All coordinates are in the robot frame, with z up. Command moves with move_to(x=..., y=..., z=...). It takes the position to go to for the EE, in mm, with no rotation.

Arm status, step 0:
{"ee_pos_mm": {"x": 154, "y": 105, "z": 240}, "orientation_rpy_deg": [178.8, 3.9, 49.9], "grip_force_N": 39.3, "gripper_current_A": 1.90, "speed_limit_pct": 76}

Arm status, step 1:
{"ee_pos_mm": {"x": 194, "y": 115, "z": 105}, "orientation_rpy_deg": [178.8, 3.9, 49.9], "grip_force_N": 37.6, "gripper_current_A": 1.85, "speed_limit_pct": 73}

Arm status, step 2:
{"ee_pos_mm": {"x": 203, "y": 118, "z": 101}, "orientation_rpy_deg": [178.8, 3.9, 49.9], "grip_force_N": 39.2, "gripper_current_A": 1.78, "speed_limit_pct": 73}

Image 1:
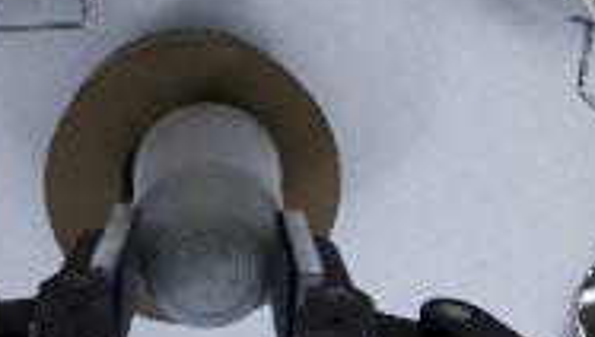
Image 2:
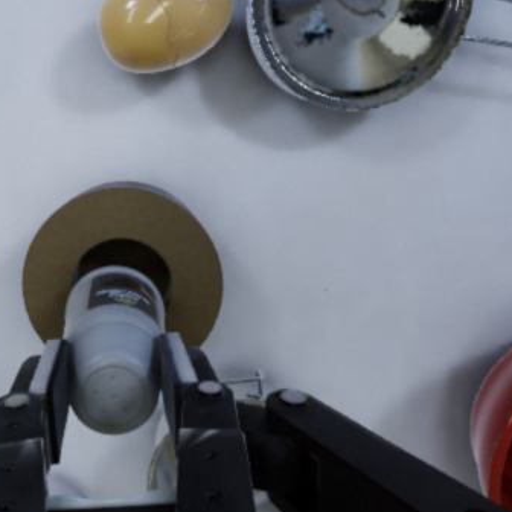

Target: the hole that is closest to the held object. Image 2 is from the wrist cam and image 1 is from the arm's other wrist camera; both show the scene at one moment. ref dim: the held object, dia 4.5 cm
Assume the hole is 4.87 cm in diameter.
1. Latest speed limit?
73%
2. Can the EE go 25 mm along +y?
move_to(x=203, y=143, z=101)
